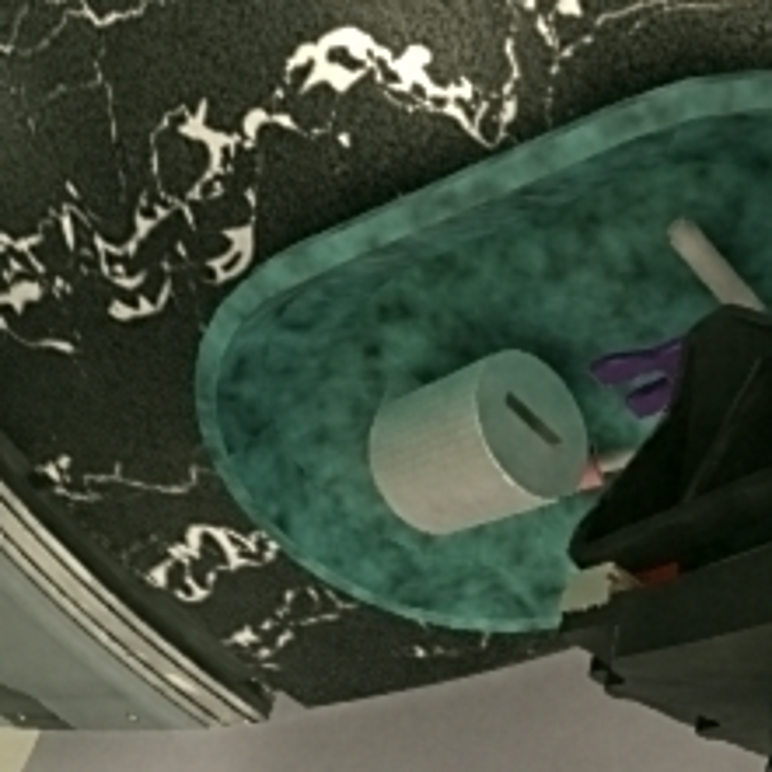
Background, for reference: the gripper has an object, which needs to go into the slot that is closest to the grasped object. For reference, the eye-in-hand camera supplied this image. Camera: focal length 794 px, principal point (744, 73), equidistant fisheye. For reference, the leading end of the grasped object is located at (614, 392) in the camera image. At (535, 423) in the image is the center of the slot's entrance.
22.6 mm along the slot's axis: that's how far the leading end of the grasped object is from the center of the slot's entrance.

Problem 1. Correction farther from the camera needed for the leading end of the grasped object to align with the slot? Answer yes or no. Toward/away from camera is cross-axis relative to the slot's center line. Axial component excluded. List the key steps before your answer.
Leading end at (614, 392), slot at (535, 423)
Gap along the axis ≈ 22.6 mm
Pushed straight in, it lands at (550, 419)
Its miss has a component of 15.5 px farther from the camera
Scale that way ≈ 2.3 px/mm
Offset = 15.5 / 2.3 = 6.7 mm
So: No
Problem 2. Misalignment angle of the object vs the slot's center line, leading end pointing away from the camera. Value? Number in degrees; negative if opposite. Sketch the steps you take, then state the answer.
Leading end at (614, 392)
10 mm back along its center line: (645, 379)
If it were straight, that would be at (644, 379)
The difference has a component of 0.7 px farther from the camera
At about 2.03 px/mm, that's 0.7 / 2.03 = 0.3 mm
Its back end leans asin(0.3 / 10) = 2° that way, so its leading end points closer to the camera
So: -2
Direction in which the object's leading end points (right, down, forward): [-0.85, 0.49, 0.21]
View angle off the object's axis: 59°
